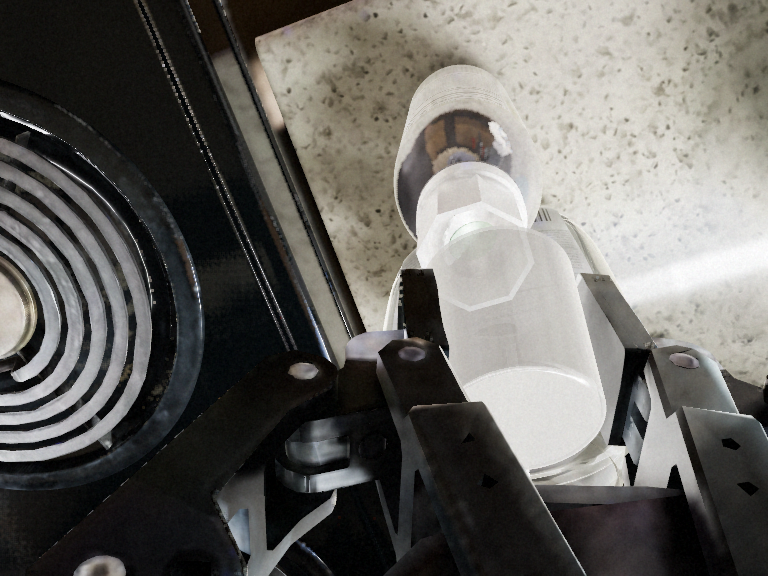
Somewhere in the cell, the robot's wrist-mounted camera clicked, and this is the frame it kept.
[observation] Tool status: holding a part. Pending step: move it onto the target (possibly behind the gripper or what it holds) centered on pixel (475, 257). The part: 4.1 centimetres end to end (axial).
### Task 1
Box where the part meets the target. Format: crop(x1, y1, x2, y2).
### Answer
crop(330, 100, 750, 520)
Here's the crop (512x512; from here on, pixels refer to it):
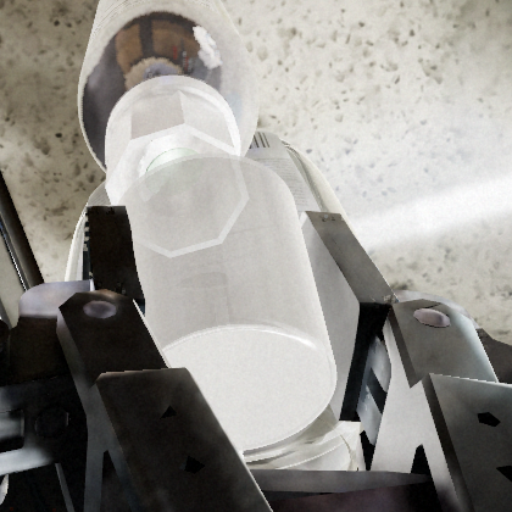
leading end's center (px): (203, 226)
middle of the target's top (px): (176, 192)
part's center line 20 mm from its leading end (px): (216, 300)
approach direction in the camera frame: [0.07, -0.38, 0.92]
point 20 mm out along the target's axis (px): (181, 228)
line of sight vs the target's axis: 20 degrees
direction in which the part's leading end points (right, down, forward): [-0.01, -0.66, 0.75]
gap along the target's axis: 16 mm
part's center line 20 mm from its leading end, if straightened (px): (210, 270)
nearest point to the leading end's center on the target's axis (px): (180, 220)
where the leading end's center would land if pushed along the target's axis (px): (198, 198)
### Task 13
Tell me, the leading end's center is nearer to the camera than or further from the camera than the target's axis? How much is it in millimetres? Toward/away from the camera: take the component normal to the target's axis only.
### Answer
further, 2 mm
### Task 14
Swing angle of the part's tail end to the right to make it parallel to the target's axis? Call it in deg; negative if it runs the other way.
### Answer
-1
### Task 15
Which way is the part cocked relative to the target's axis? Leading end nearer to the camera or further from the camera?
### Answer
nearer
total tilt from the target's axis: 19 degrees
